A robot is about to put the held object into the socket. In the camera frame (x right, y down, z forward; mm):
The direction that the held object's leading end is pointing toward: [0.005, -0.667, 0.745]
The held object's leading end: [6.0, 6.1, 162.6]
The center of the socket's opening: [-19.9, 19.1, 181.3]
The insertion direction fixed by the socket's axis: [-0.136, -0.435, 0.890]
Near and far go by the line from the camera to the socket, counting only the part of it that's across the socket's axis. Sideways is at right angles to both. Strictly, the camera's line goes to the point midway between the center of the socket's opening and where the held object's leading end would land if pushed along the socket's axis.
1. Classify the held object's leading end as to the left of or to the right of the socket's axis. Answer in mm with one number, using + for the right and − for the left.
26.9
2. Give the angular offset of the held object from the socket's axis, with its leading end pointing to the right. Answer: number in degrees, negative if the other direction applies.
10
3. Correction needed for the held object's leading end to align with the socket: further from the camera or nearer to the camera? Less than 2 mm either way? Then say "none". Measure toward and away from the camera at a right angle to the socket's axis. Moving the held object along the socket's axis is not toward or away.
further
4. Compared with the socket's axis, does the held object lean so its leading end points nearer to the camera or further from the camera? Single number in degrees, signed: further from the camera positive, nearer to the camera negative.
-15
